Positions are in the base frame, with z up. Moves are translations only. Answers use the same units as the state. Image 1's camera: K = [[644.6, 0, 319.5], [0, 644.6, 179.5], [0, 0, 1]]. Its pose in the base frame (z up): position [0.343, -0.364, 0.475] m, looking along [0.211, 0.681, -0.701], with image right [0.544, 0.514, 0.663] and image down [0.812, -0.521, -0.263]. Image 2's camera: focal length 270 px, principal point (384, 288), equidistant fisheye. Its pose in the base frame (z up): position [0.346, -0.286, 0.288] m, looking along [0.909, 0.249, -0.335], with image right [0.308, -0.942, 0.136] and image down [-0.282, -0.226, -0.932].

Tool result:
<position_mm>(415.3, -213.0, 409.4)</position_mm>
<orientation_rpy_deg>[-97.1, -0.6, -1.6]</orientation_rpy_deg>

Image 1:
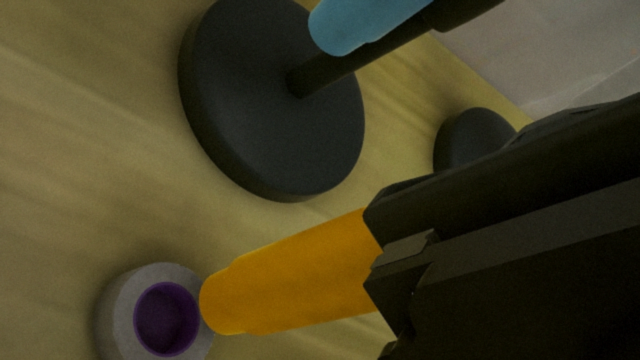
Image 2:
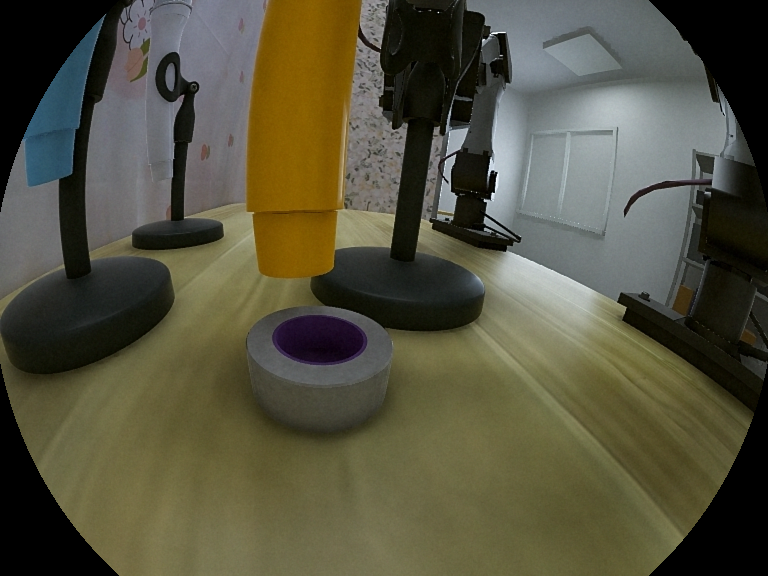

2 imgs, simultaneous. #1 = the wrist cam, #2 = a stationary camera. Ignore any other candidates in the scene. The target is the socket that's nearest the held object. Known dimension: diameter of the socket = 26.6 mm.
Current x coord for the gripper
415.3

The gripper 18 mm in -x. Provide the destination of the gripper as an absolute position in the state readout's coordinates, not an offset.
(397.3, -213.0, 409.4)

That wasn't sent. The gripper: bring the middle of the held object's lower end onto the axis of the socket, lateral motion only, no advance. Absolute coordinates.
(408.5, -226.9, 409.4)

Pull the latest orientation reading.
[-97.1, -0.6, -1.6]
